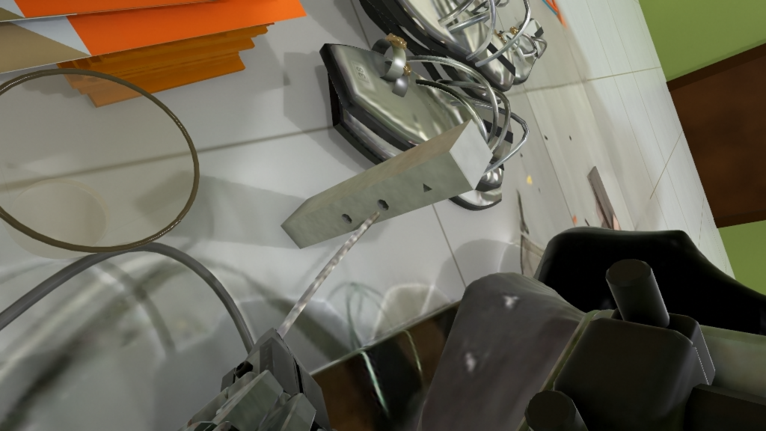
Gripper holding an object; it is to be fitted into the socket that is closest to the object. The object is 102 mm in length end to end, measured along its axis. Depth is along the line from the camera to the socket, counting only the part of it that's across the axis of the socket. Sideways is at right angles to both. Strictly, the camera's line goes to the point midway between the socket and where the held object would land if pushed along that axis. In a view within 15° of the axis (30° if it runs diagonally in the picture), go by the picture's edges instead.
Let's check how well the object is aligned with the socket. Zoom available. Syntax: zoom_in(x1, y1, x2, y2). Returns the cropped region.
zoom_in(340, 160, 440, 260)
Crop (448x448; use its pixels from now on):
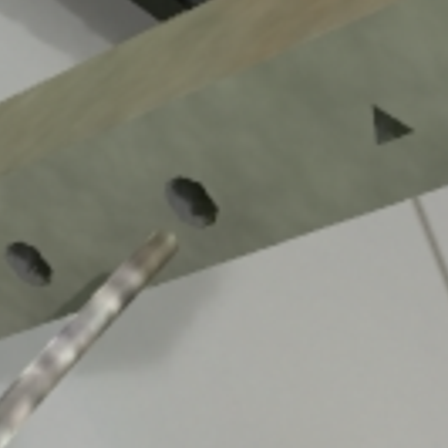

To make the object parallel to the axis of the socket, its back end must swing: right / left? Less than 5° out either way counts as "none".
none

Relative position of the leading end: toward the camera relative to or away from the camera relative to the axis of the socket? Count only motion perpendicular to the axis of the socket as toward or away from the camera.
toward

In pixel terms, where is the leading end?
(166, 240)

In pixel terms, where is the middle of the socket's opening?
(190, 202)

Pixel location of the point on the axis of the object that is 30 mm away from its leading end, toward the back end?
(41, 401)

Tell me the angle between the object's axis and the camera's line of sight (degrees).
49.0°

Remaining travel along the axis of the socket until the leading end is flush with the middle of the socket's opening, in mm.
10 mm

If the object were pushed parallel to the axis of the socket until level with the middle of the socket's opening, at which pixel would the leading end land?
(202, 193)

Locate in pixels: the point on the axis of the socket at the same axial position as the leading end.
(154, 249)
